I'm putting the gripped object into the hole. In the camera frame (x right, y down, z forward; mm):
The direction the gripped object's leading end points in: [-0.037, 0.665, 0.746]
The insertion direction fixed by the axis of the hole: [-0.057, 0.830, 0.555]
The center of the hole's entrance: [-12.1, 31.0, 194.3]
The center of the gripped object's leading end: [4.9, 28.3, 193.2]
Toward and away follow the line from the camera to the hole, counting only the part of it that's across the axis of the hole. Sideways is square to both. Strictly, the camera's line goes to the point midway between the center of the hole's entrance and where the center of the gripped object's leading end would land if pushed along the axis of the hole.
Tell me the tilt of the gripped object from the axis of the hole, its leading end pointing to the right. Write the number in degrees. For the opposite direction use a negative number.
1
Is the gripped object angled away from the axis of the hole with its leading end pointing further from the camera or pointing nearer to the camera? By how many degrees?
further, 15°
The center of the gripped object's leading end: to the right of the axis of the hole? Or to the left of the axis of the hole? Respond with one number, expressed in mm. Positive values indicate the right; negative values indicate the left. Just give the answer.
17
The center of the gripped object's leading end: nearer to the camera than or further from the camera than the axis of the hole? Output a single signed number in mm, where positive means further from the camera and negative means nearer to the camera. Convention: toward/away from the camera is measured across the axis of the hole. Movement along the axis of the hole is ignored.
1
